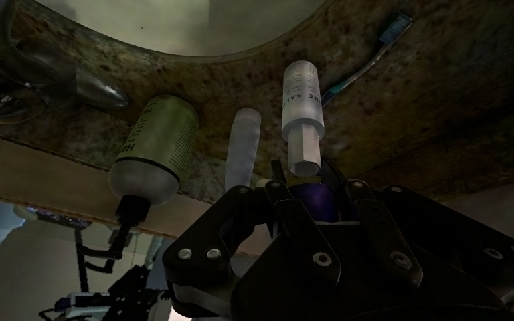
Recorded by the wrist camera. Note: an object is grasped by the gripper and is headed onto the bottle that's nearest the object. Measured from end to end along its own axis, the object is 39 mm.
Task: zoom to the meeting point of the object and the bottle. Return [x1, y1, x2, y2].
[270, 140, 370, 240]
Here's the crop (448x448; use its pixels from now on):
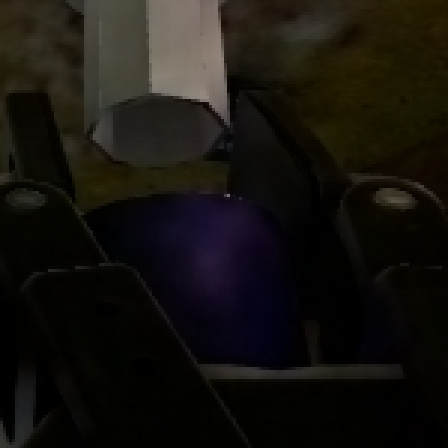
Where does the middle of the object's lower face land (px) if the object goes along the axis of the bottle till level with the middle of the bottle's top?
(159, 134)
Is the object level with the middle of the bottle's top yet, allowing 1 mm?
No
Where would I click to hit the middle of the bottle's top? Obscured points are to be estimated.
(156, 133)
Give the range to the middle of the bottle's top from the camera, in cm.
16.6 cm
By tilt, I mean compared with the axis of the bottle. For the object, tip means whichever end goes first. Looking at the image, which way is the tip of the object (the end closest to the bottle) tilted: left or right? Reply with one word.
left
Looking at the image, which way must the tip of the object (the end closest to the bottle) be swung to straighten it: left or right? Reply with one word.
right
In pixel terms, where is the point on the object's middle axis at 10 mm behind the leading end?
(173, 308)
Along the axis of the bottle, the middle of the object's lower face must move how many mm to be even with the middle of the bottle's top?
21 mm
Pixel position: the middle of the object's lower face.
(164, 247)
